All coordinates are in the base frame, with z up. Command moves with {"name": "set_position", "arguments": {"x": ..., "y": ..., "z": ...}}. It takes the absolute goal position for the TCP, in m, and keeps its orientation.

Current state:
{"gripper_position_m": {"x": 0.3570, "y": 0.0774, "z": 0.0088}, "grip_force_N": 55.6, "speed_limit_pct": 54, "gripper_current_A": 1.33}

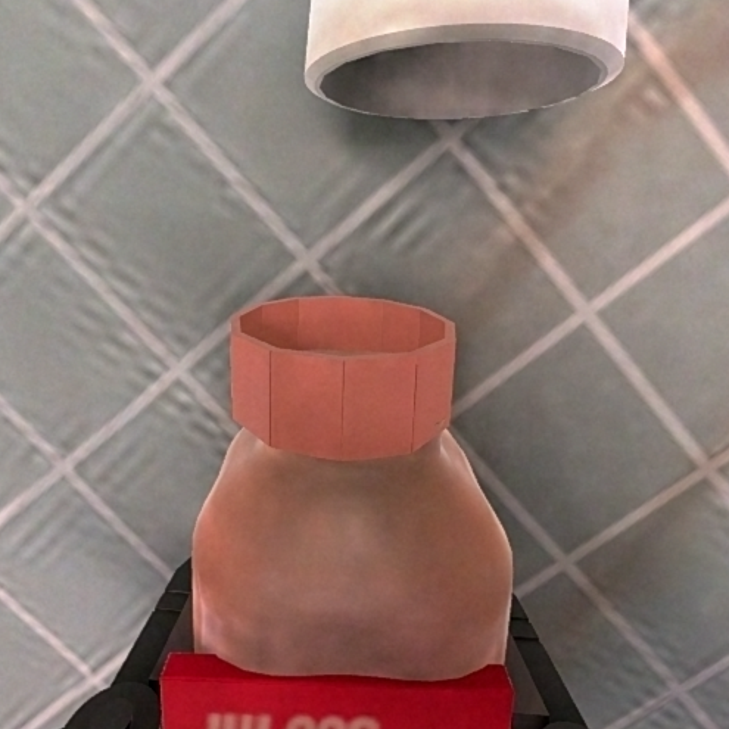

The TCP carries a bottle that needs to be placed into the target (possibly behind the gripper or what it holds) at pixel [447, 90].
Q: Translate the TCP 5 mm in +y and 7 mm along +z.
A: {"name": "set_position", "arguments": {"x": 0.3570, "y": 0.0824, "z": 0.0158}}

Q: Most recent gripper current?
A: 1.33 A
